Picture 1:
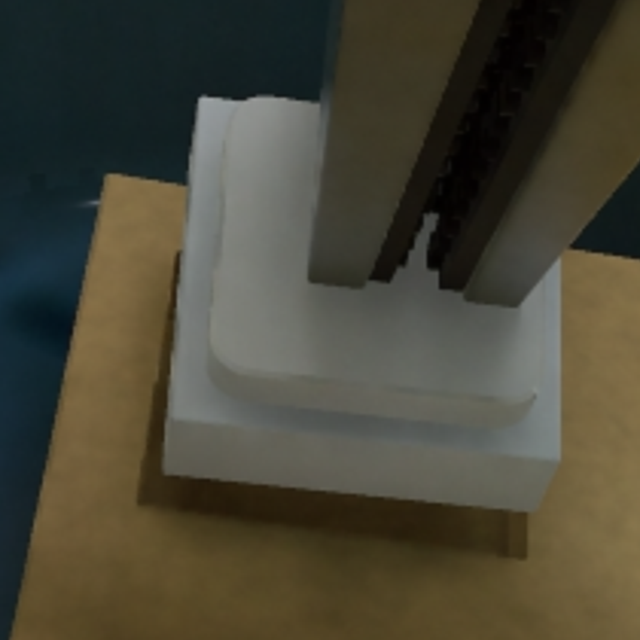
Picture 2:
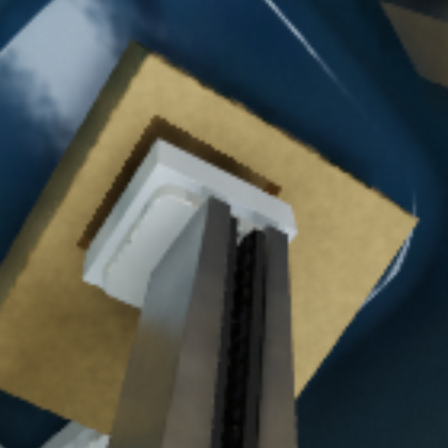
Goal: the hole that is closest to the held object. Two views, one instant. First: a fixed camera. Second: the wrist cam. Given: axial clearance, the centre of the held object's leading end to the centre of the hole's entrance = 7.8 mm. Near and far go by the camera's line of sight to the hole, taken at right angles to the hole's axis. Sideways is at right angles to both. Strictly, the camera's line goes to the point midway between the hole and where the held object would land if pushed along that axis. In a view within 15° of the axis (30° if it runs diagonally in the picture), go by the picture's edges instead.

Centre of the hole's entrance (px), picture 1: [344, 398]
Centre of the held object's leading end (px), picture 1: [359, 333]
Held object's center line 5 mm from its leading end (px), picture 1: [367, 302]
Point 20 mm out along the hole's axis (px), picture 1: [381, 222]
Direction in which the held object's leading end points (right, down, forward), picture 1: [-0.21, 0.44, 0.87]
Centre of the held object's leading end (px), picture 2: [186, 229]
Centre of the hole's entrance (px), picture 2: [180, 216]
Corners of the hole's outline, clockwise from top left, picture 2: [154, 113], [282, 187], [203, 310], [75, 245]
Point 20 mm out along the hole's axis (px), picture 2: [197, 249]
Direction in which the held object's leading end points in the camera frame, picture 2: [0.01, -0.57, 0.82]
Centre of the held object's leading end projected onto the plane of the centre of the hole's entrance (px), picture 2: [180, 216]
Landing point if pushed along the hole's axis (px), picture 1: [345, 398]
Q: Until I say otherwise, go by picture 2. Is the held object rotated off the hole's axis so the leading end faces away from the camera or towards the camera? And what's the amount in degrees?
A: 10° towards
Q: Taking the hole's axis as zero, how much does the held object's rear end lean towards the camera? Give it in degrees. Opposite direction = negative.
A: -10
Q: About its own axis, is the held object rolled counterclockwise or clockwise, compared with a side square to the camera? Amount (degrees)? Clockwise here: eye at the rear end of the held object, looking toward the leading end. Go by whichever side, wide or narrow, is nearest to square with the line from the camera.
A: 32° clockwise
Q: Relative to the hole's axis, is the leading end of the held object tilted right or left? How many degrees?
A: 14° right
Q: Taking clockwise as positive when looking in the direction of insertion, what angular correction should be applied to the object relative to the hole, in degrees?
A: 3°
